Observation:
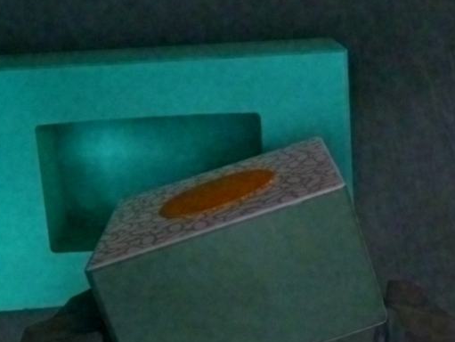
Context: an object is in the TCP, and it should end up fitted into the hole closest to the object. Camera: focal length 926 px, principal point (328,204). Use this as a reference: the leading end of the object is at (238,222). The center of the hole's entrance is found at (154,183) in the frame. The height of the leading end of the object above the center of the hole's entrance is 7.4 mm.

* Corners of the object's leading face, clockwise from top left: (116,200), (320,133), (355,243), (158,308)
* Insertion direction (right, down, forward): [-0.10, -0.25, 0.96]
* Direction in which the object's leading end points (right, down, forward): [-0.11, -0.25, 0.96]
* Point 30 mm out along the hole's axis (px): (138,229)
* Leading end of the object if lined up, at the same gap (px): (151,192)
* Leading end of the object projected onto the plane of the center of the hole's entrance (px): (237,211)
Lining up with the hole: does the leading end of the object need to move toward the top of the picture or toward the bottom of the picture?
Up
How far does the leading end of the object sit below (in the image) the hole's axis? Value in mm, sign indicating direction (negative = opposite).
5.7
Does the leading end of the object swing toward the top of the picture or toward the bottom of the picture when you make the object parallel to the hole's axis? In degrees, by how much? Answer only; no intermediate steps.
0.2 deg down
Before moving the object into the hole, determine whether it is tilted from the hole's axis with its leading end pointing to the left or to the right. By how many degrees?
0.5 deg left
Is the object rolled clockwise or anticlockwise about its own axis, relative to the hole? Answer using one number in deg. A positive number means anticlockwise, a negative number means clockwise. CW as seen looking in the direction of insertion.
14.5
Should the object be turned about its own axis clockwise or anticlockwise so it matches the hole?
Clockwise
